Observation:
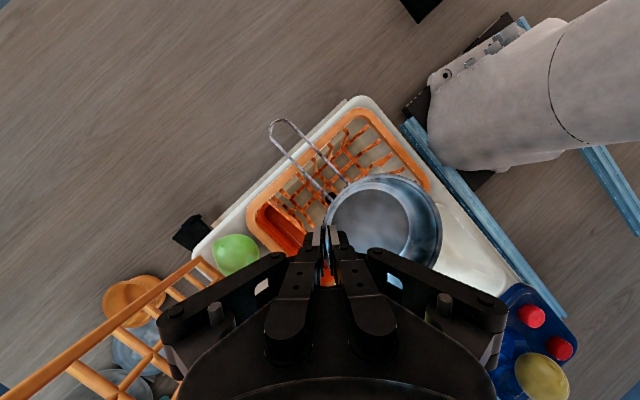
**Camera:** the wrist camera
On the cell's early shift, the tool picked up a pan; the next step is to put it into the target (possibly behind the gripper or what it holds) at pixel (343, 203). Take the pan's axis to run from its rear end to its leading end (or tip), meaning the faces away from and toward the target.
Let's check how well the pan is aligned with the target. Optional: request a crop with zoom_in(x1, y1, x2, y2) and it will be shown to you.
zoom_in(180, 40, 540, 400)
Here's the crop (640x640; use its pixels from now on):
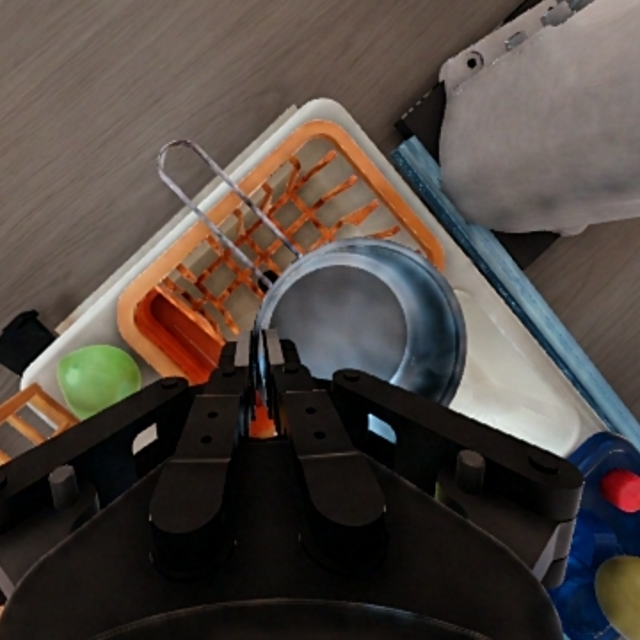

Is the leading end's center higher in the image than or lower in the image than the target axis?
lower

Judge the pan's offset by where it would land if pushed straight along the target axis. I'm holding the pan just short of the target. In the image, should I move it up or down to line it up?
up

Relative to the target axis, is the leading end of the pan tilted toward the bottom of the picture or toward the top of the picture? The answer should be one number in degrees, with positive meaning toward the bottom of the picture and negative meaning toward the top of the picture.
+2

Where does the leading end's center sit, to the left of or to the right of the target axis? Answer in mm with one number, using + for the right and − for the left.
+24.0

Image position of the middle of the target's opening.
[290, 290]

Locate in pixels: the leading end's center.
[338, 337]

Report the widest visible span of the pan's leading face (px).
165 px

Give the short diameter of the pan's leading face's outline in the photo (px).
157 px

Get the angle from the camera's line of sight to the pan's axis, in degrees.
23°

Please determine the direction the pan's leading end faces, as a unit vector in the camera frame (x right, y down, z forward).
[-0.10, -0.05, 0.99]

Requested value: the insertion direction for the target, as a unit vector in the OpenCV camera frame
[-0.09, -0.09, 0.99]

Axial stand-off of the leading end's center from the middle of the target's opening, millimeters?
Unclear from nearly end-on: probably 0 to 13 mm. A side view would help.

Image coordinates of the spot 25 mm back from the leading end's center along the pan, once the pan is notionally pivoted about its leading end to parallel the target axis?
[357, 350]

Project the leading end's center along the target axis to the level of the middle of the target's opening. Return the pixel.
[332, 332]
